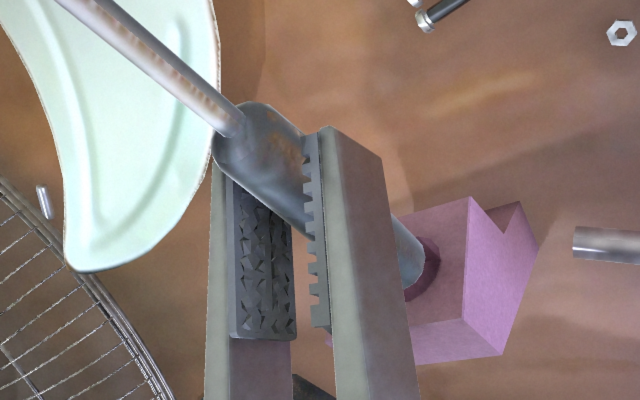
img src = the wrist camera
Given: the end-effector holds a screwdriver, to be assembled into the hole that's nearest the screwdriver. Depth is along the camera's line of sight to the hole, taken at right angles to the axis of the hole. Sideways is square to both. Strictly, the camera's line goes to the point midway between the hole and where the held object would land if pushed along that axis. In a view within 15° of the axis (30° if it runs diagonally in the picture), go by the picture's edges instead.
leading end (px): x=400, y=265
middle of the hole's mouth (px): x=406, y=269
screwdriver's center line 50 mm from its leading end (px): x=310, y=191
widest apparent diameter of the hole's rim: 76 px
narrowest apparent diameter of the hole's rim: 53 px
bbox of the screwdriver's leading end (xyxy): [375, 240, 426, 291]
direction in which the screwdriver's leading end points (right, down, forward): [0.52, 0.42, 0.74]
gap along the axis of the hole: 3.2 mm
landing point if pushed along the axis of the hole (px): x=406, y=271
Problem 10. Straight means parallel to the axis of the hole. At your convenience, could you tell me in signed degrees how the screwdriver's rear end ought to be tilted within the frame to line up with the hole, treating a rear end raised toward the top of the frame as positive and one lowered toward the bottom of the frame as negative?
+1.6°
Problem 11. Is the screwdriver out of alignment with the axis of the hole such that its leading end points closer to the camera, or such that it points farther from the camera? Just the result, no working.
farther
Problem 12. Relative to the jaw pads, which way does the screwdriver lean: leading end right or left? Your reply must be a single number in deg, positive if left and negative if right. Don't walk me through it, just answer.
-0.3
